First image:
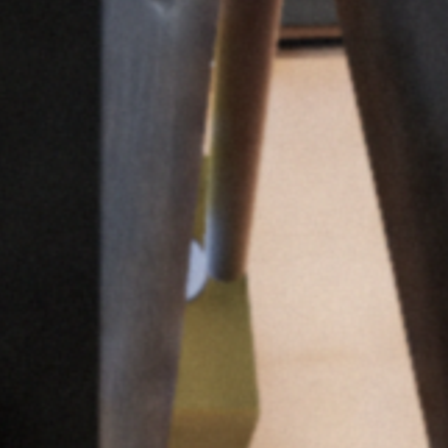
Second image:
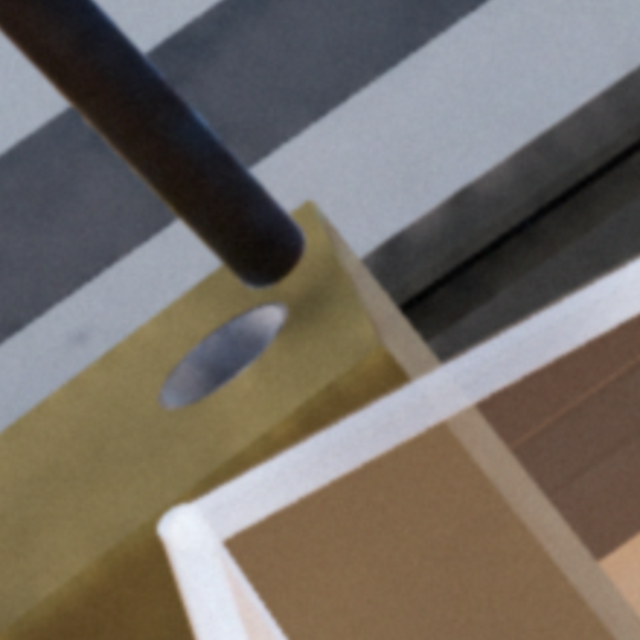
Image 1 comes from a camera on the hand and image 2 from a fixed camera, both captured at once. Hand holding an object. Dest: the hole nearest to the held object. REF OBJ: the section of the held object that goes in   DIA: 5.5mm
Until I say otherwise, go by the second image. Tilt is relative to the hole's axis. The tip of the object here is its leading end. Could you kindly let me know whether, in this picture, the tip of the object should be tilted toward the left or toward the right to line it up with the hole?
The tip should be tilted toward the left.

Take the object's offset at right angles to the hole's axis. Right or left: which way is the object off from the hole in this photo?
It's off to the right.

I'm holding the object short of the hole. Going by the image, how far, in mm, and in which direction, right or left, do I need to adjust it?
6.1 mm, left

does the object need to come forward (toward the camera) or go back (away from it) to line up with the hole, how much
back, 1.8 mm

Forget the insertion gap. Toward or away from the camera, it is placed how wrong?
Too much toward the camera
